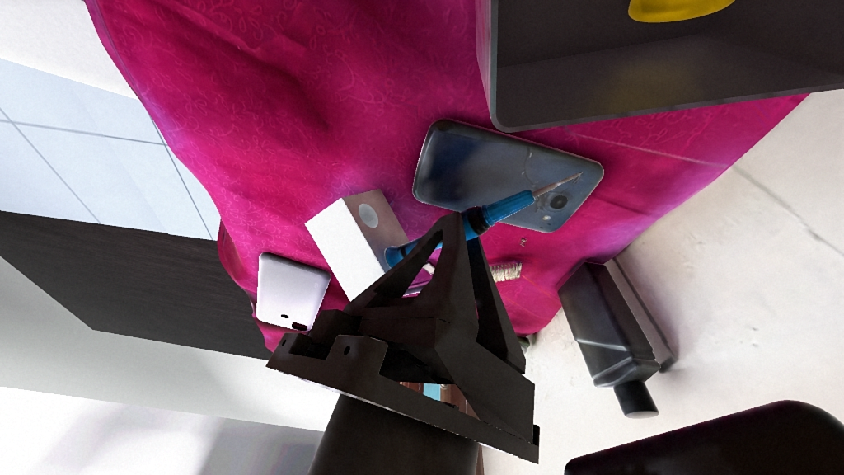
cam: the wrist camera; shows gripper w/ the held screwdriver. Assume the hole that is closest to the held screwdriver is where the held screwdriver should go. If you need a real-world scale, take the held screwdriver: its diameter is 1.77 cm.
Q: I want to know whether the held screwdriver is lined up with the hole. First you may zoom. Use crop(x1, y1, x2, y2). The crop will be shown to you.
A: crop(350, 210, 450, 310)
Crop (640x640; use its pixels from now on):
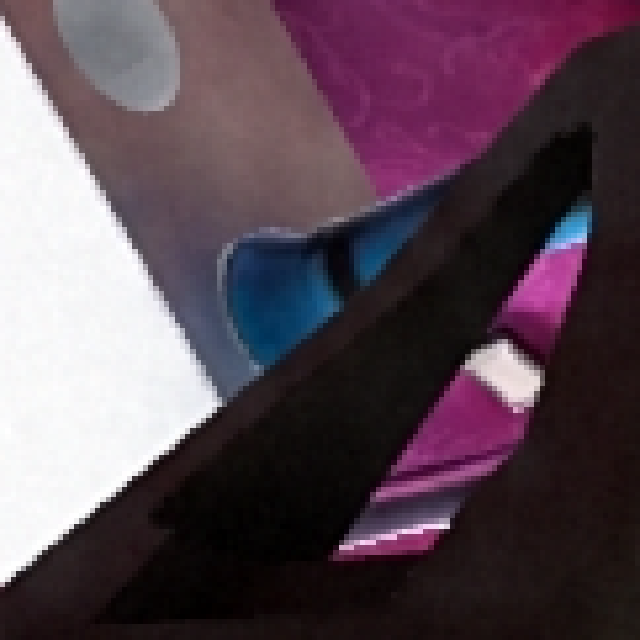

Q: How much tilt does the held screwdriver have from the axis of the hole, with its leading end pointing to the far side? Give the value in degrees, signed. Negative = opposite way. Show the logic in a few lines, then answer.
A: Leading end at (277, 311)
10 mm back along its center line: (348, 279)
If it were straight, that would be at (348, 276)
The difference has a component of 1.2 px to the near side
At about 5.16 px/mm, that's 1.2 / 5.16 = 0.2 mm
Its back end leans asin(0.2 / 10) = 1° that way, so its leading end points to the far side
Answer: +1

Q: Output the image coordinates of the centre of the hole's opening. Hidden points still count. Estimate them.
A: (276, 311)

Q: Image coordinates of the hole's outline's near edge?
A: (230, 333)

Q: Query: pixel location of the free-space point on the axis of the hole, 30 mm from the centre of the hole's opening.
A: (496, 204)

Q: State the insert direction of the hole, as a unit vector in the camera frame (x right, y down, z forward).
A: [-0.79, 0.40, 0.47]

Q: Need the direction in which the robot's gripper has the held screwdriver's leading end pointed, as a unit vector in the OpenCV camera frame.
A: [-0.79, 0.37, 0.49]

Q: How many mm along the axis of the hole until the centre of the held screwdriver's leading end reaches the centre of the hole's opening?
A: 1.4 mm

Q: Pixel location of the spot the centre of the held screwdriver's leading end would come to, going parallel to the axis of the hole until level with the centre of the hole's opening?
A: (268, 315)
